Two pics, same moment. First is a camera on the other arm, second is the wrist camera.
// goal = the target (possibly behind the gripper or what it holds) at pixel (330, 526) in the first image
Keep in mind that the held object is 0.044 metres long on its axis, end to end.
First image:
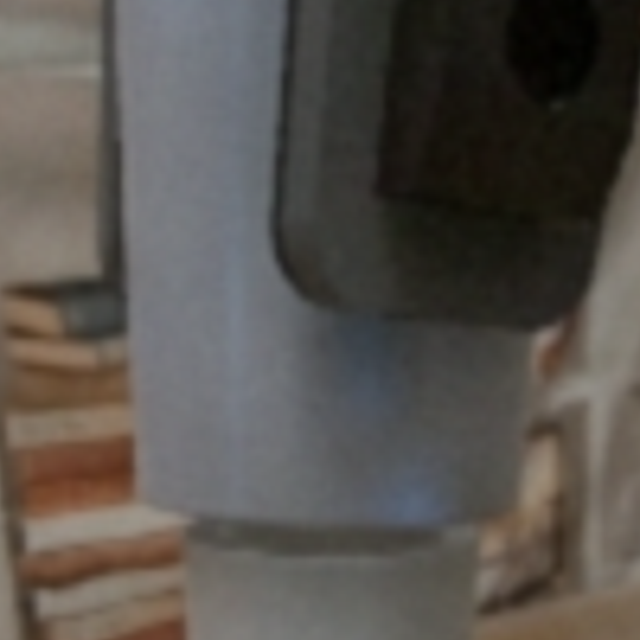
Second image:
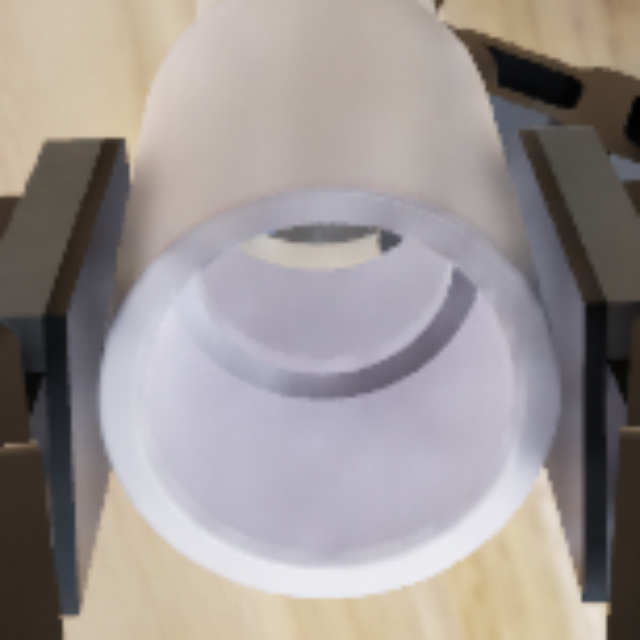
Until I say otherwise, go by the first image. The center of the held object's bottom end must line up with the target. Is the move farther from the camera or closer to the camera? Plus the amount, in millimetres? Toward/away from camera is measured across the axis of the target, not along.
0 mm
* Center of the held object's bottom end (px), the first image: (328, 499)
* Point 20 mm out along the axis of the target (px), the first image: (329, 276)
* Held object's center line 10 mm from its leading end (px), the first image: (331, 378)
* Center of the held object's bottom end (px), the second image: (317, 137)
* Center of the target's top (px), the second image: (319, 125)
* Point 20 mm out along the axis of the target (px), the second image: (322, 230)
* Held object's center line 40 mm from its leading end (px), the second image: (328, 371)
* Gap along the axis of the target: 2 mm
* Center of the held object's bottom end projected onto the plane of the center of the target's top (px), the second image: (317, 126)
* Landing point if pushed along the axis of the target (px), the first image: (328, 526)
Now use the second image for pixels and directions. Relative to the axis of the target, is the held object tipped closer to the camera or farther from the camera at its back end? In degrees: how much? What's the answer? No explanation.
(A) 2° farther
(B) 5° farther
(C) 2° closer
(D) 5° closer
C
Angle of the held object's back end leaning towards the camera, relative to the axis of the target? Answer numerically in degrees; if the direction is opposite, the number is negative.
2
